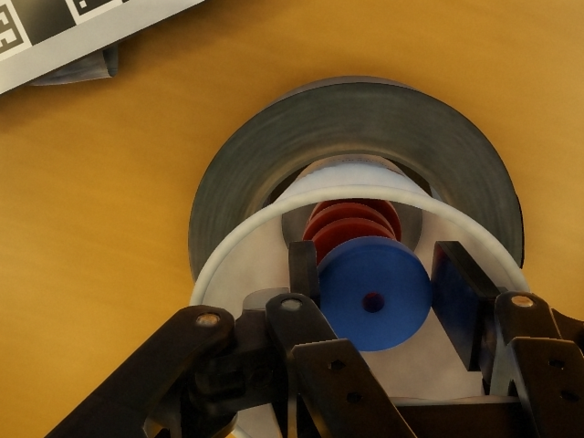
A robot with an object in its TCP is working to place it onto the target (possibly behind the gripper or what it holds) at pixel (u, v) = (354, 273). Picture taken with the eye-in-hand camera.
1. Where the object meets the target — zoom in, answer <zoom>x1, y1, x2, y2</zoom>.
<zoom>220, 130, 470, 380</zoom>
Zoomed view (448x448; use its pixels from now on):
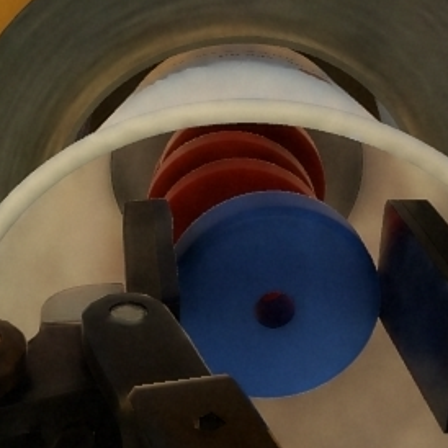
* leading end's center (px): [265, 283]
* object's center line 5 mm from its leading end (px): [270, 296]
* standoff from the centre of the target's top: 22.1 mm
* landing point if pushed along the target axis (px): [260, 234]
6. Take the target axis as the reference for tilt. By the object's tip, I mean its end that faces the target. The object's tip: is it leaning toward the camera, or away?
toward
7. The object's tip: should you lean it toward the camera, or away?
away
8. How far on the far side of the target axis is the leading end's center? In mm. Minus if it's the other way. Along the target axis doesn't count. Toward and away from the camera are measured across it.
-4.8
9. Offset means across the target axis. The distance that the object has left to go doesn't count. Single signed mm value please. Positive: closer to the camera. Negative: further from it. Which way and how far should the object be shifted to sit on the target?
-4.8
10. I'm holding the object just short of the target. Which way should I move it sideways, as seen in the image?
Left.
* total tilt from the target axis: 6.5°
